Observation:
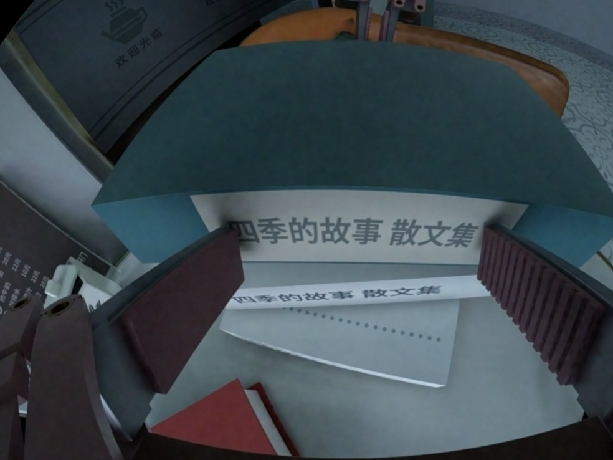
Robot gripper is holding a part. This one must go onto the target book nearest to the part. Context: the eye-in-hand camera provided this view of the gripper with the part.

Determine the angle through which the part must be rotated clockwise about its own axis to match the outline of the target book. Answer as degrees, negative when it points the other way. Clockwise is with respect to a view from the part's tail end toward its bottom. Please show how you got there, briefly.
Across its bottom, its midline runs from (189, 156) to (530, 167)
Matched to the target book, that would run from (189, 156) to (530, 167)
So it's rolled about 0°
Answer: 0
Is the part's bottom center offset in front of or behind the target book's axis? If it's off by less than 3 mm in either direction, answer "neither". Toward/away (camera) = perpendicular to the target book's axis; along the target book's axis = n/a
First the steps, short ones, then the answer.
Bottom at (367, 147), target book at (373, 175)
Gap along the axis ≈ 36.7 mm
Pushed straight on, it lands at (372, 188)
Its miss has a component of 12.8 px toward the viewer
Scale that way ≈ 1.1 px/mm
Offset = 12.8 / 1.1 = 11.6 mm
Answer: In front
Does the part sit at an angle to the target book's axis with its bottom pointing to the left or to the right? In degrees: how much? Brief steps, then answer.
Bottom at (367, 147)
30 mm back along its center line: (371, 101)
If it were straight, that would be at (362, 103)
The difference has a component of 10.1 px to the right
At about 2.04 px/mm, that's 10.1 / 2.04 = 5.0 mm
Its tail end leans asin(5.0 / 30) = 10° that way, so its bottom points to the left
Answer: 10° left
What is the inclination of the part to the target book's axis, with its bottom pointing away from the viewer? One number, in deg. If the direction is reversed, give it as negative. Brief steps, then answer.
If it were straight, the part would be seen about 49° from end-on
It's seen about 54° from end-on
Its tail end leans 54 - 49 = 5° away from the viewer, so its bottom points toward the viewer
Answer: -5
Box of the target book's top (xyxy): [198, 111, 565, 291]
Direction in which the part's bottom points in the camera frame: [-0.04, 0.47, 0.88]
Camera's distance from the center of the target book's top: 20.3 cm
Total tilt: 11°
